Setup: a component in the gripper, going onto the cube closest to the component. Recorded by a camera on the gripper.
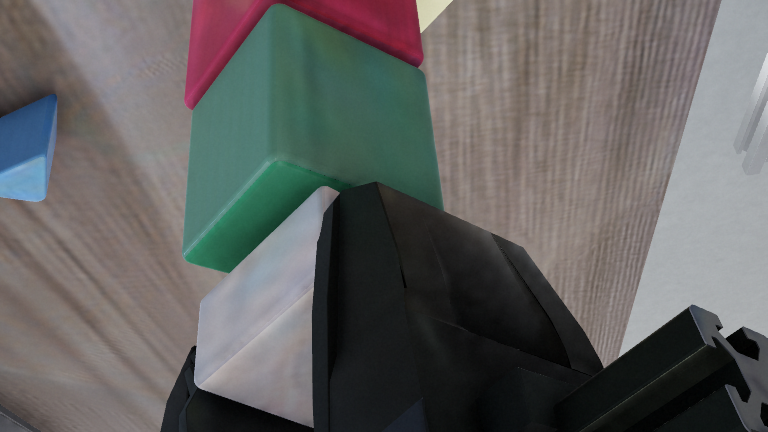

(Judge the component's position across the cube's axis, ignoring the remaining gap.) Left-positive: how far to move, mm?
4 mm
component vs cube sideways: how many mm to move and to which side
4 mm, left
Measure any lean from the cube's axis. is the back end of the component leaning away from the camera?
no
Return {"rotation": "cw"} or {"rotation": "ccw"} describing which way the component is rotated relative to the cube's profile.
{"rotation": "cw"}
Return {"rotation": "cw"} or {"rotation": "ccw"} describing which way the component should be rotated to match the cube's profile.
{"rotation": "ccw"}
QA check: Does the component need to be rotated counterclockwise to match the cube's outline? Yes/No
Yes
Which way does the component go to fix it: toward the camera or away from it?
Toward the camera, 2 mm.
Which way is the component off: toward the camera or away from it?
Away from the camera, 2 mm.
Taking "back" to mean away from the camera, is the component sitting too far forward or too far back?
too far back
